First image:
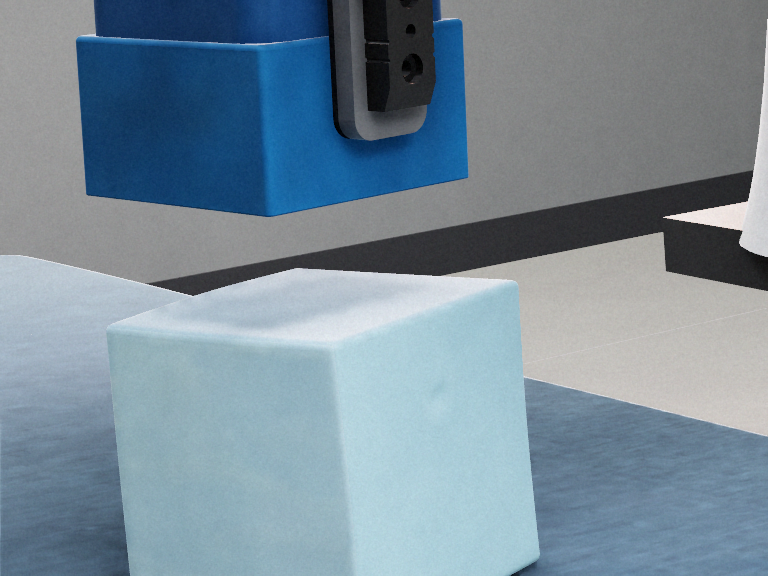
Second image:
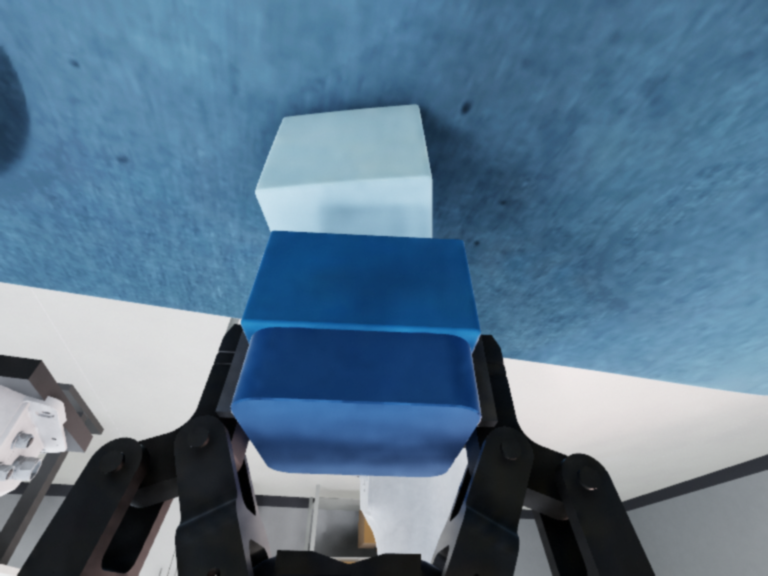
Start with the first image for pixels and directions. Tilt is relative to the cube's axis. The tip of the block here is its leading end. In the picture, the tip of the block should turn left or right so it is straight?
right
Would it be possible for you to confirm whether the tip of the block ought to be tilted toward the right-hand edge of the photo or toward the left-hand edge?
It ought to be tilted toward the right-hand edge.
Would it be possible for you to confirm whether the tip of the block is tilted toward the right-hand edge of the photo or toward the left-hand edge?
It is tilted toward the left-hand edge.
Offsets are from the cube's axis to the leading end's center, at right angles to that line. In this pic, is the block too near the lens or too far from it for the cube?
Too far
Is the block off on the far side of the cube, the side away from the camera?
Yes
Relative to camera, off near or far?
Far
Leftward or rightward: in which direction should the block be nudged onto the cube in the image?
Rightward
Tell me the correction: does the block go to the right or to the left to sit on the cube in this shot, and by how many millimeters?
To the right, 5 millimeters
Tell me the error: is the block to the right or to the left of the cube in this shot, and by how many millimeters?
To the left, 5 millimeters
